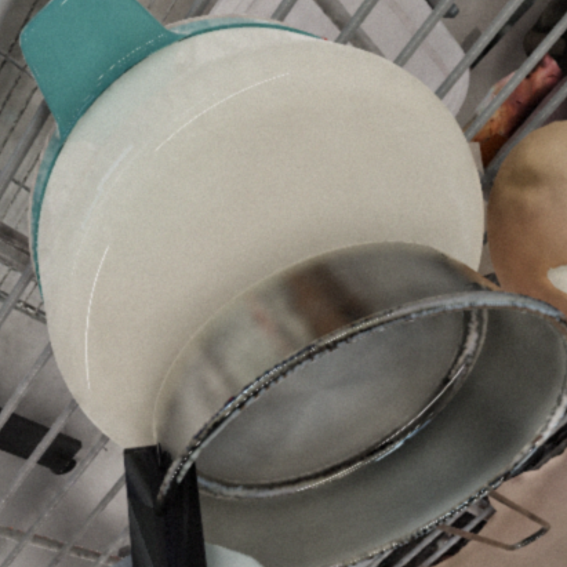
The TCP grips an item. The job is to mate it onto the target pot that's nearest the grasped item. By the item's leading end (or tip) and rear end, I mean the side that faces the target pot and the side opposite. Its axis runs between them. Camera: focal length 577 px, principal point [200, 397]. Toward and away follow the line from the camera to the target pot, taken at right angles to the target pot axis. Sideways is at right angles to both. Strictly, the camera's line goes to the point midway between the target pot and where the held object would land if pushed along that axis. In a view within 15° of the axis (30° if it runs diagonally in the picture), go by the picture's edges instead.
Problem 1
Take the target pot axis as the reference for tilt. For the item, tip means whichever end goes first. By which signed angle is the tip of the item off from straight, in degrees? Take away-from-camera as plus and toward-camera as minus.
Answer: -9.9°
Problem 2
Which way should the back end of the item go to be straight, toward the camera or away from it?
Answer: Toward the camera, by 9.9°.
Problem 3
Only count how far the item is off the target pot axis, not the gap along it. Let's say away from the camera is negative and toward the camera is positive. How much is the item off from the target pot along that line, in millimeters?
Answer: -12.8 mm
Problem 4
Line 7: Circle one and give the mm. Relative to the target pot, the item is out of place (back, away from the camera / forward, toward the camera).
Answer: Back, away from the camera, 12.8 mm
